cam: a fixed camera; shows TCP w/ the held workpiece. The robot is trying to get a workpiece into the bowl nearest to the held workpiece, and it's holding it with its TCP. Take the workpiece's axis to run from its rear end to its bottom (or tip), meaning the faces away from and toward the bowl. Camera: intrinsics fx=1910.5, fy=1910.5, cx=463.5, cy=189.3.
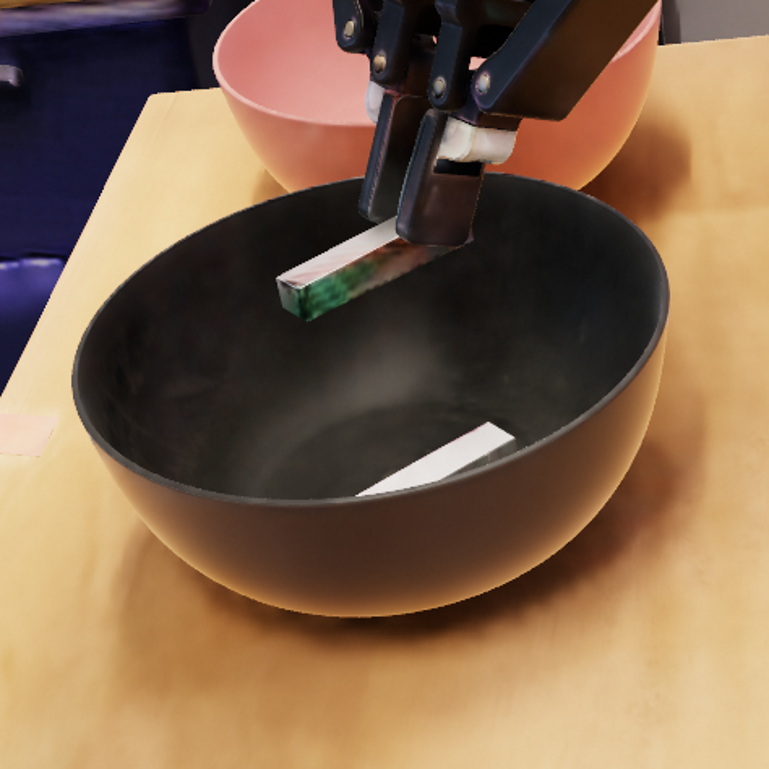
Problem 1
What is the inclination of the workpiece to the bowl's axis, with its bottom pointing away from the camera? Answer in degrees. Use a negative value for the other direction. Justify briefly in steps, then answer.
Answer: If it were straight, the workpiece would be seen about 60° from end-on
It's seen about 62° from end-on
Its rear end leans 62 - 60 = 2° further from the camera, so its bottom points nearer to the camera
Final answer: -2
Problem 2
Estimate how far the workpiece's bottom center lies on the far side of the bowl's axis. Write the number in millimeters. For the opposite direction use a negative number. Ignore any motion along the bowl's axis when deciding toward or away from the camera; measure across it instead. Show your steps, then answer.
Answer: Bottom at [379, 273], bowl at [369, 314]
Gap along the axis ≈ 9.5 mm
Pushed straight in, it lands at [385, 302]
Its miss has a component of 9.2 px further from the camera
Scale that way ≈ 1.83 px/mm
Offset = 9.2 / 1.83 = 5.0 mm
Final answer: 5.0
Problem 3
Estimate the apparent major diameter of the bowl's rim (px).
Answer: 592 px
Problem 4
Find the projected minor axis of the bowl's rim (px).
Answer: 312 px
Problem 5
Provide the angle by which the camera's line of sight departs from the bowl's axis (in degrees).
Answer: 58 degrees
